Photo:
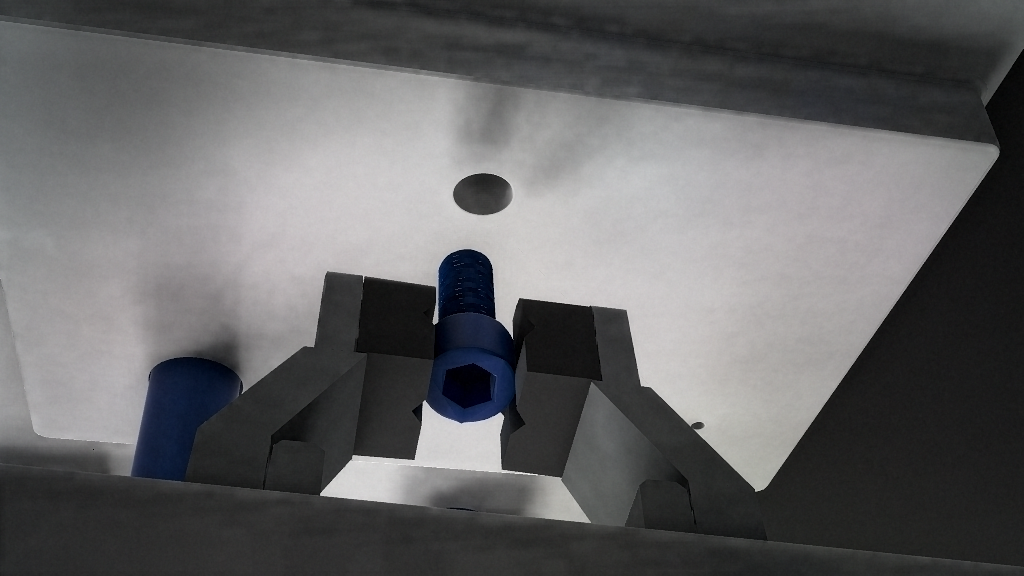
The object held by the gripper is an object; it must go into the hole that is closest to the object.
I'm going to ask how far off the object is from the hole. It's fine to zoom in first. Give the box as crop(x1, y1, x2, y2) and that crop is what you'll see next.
crop(280, 140, 660, 520)
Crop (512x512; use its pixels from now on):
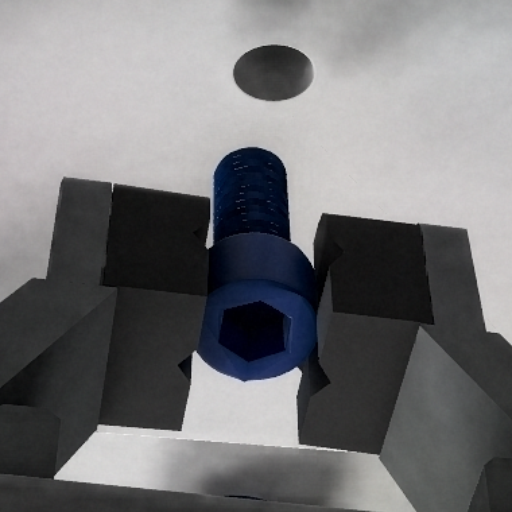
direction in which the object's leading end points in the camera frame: [-0.05, -0.54, 0.84]
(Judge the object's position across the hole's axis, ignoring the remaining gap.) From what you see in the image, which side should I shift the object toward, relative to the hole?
The right
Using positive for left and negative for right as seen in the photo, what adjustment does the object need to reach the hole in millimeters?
-2.7 mm
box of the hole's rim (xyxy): [234, 46, 313, 100]
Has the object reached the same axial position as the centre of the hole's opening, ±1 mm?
no
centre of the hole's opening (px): (273, 74)
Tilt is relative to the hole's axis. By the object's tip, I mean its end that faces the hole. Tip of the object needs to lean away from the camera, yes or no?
No
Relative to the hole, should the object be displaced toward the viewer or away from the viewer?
Toward the viewer
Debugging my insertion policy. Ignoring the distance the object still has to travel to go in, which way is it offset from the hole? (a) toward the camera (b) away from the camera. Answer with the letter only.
b
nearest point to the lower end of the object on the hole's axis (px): (274, 151)
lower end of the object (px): (250, 175)
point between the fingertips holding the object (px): (254, 245)
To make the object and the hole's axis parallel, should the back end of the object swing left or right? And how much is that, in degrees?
1° left
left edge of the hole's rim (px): (233, 74)
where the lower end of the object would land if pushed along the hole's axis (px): (250, 97)
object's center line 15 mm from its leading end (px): (252, 252)
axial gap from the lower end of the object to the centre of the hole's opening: 11.6 mm
